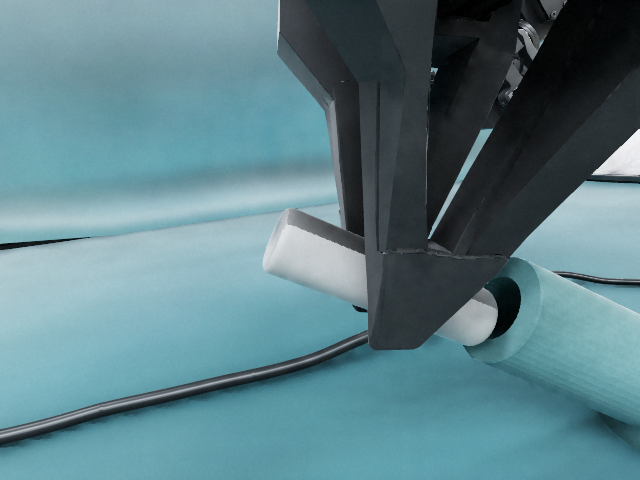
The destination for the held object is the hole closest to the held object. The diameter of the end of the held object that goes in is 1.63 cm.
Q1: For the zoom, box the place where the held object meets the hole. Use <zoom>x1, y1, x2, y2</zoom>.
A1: <zoom>250, 160, 550, 460</zoom>
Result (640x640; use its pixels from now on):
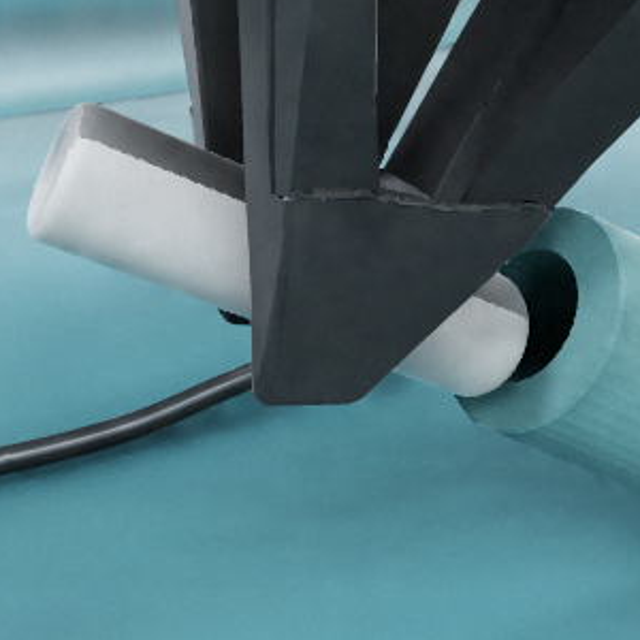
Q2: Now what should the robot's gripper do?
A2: Tilt the held object's back end 6 degrees away from the viewer, pivoting on its leading end. Move the held object 4.5 mm toward the top of the picture and 0.6 mm toward the viewer. Then push it straight in.
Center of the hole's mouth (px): [521, 314]
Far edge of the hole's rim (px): [481, 297]
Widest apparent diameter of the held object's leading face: 126 px
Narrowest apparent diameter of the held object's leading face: 90 px
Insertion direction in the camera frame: [0.90, 0.40, 0.15]
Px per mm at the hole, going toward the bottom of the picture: 8.0
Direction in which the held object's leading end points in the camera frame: [0.90, 0.37, 0.24]
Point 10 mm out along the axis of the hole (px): [454, 283]
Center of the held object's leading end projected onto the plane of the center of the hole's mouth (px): [504, 345]
